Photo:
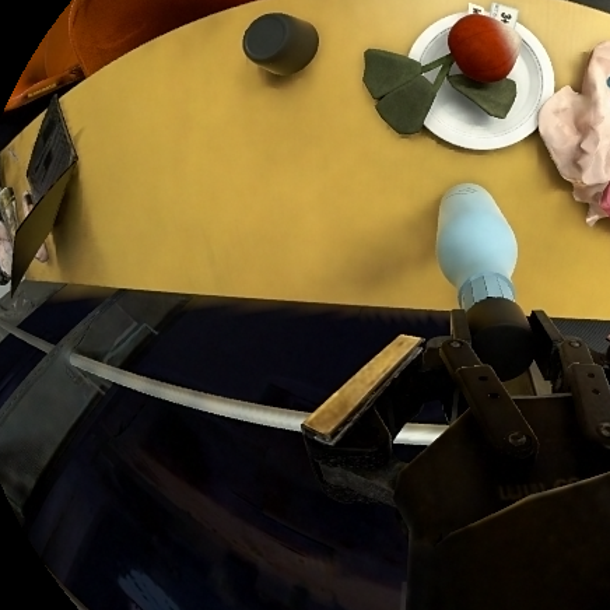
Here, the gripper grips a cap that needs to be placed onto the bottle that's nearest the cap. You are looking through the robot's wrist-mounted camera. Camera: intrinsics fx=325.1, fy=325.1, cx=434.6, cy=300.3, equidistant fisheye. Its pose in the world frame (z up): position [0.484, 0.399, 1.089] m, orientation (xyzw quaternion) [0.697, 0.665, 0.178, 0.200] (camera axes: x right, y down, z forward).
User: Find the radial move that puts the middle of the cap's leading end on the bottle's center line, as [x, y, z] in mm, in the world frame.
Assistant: [-1.7, -0.6, 0.0]
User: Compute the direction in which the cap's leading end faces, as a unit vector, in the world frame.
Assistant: [0.08, -0.01, -1.00]
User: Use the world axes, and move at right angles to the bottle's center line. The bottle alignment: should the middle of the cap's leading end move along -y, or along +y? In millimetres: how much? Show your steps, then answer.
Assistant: Move right ≈ -0.2 mm, along [-0.22, 0.97, 0.00]
Move farther from the camera ≈ -1.8 mm, along [0.97, 0.22, 0.00]
y: -0.2 × 0.97 + -1.8 × 0.22 = -0.6 mm
So: 0.6 mm -y
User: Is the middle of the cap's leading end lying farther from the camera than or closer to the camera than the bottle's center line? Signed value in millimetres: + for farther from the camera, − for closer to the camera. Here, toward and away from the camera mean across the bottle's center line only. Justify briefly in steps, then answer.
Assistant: Leading end at x=493, y=327, bottle at x=491, y=320
Gap along the axis ≈ 3.7 mm
Pushed straight on, it lands at x=492, y=323
Its miss has a component of 2.6 px farther from the camera
Scale that way ≈ 1.44 px/mm
Offset = 2.6 / 1.44 = 1.8 mm
So: 1.8
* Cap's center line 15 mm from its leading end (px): x=497, y=342
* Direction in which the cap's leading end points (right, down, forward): [0.01, -0.45, 0.89]
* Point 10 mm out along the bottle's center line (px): x=494, y=331
